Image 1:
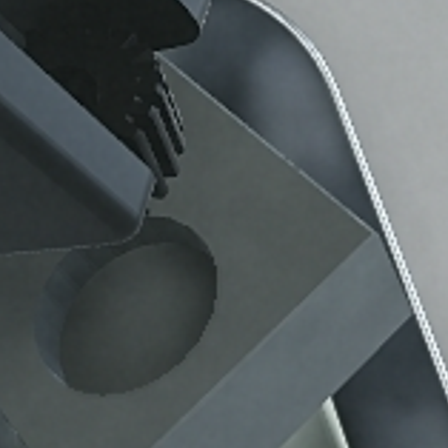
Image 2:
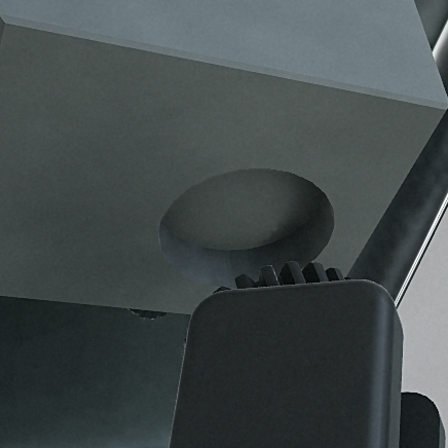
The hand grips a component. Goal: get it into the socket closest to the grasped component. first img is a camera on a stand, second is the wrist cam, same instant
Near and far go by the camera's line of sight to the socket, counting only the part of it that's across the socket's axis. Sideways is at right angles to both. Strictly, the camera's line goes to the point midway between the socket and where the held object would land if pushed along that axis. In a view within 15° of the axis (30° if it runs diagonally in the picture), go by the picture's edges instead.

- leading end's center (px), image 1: (89, 158)
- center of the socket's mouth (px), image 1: (125, 300)
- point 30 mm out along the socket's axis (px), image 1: (11, 167)
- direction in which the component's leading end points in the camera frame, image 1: [0.12, 0.62, 0.77]
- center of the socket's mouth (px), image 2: (247, 231)
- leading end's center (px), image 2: (273, 323)
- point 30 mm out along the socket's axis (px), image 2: (281, 420)
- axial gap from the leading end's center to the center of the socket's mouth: 21.1 mm
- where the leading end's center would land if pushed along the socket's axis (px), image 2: (249, 193)
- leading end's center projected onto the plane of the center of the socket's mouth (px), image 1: (158, 251)
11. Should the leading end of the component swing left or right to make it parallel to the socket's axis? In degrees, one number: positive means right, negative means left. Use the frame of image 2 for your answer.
7
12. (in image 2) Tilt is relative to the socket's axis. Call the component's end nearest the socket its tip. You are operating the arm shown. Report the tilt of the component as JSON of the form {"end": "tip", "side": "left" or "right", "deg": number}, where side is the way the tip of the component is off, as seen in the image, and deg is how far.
{"end": "tip", "side": "left", "deg": 7}
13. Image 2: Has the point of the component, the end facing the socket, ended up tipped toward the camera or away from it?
Away from it
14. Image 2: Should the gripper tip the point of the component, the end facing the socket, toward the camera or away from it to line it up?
Toward the camera
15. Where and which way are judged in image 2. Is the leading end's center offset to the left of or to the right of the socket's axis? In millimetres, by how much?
right, 1.1 mm
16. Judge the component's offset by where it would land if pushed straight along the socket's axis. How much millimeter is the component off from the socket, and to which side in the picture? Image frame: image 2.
1.1 mm to the right
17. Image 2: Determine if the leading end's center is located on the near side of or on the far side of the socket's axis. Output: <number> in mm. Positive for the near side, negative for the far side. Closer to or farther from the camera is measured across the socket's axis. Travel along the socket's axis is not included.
7.2
